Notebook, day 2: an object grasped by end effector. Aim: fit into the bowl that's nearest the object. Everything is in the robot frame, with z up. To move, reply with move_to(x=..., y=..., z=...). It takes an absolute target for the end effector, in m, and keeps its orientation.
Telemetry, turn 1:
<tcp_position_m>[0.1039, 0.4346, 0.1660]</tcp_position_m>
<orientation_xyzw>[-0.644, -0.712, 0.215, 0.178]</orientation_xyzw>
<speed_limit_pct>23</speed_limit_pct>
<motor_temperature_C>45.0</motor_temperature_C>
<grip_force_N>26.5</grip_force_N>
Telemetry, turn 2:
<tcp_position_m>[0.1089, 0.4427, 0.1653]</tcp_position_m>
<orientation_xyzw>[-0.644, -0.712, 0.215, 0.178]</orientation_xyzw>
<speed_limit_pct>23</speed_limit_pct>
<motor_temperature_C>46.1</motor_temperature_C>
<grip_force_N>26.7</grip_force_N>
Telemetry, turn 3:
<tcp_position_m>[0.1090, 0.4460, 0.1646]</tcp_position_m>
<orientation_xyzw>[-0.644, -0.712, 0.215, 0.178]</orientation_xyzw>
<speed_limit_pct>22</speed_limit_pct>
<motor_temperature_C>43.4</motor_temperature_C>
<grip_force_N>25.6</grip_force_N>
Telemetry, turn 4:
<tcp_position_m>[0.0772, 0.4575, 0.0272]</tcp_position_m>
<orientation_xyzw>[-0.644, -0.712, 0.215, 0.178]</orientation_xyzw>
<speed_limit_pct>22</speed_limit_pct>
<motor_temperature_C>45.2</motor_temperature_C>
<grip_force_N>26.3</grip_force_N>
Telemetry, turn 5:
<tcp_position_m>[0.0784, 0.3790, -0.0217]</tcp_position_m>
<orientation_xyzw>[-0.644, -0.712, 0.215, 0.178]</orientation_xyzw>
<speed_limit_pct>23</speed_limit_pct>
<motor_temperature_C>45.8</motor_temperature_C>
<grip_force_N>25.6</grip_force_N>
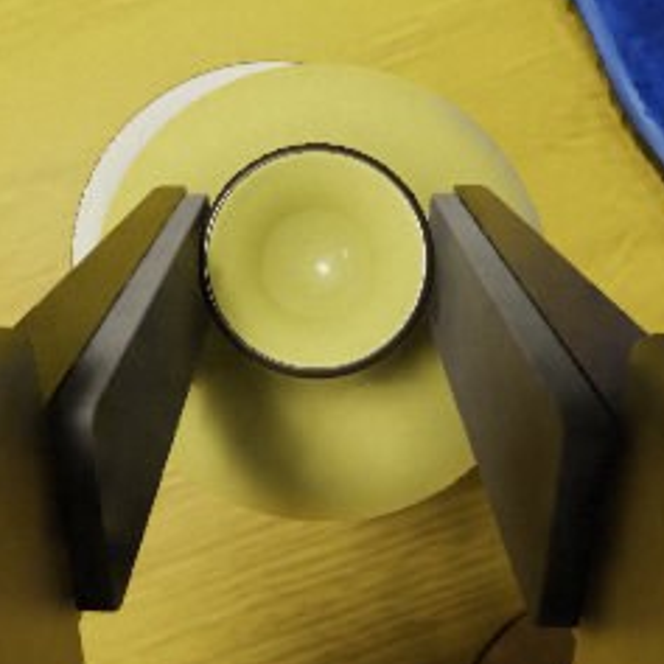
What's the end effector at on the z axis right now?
-0.0217
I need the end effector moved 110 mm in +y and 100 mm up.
move_to(x=0.0784, y=0.4890, z=0.0783)
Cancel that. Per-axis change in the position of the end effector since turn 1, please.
[-0.0255, -0.0556, -0.1877]
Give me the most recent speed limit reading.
23%
